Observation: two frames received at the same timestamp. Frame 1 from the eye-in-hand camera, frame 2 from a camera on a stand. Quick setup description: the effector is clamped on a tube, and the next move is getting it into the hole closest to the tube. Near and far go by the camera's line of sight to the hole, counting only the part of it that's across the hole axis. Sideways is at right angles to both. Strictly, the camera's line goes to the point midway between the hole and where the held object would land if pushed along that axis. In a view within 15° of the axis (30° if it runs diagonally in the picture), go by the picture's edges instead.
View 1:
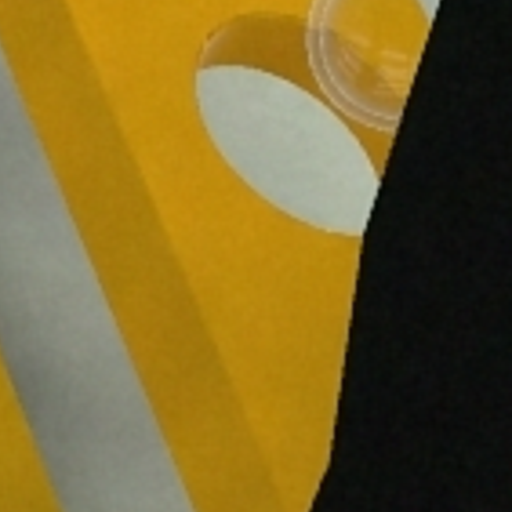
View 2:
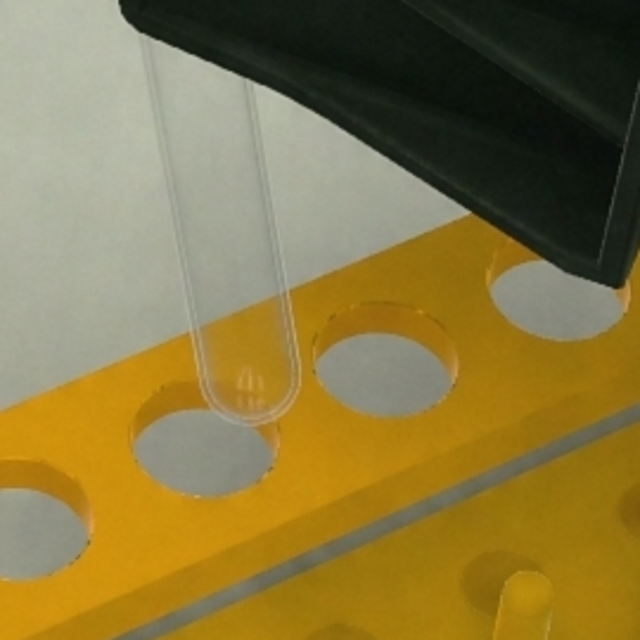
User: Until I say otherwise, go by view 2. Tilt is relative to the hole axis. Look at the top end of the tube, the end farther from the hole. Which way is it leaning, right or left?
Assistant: Left
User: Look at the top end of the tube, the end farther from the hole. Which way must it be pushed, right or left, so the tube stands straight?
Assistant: Right
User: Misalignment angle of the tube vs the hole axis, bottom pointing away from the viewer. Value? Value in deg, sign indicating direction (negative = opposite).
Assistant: -11
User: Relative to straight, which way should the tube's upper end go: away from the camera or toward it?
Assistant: Its upper end should go toward the camera.
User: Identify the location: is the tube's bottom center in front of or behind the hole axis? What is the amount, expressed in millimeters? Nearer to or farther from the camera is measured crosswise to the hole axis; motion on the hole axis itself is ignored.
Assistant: 2.7 mm in front
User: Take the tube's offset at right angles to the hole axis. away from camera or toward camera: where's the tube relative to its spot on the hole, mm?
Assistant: toward camera, 2.7 mm
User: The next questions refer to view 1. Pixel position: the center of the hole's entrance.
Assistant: x=315, y=120
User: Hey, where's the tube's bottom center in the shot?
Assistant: x=337, y=96
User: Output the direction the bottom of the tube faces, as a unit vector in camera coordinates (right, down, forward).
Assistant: [-0.72, 0.63, 0.28]
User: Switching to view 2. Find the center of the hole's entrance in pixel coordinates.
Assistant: x=204, y=436
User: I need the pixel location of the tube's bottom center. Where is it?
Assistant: x=256, y=414
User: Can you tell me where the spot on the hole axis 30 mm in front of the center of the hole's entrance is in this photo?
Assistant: x=217, y=306
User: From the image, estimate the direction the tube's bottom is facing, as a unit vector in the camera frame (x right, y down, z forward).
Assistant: [0.11, 0.79, 0.60]
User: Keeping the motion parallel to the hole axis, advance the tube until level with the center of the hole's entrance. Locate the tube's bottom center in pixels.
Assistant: x=252, y=455
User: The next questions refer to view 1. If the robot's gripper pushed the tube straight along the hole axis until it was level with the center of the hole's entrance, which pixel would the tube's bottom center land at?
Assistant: x=274, y=166
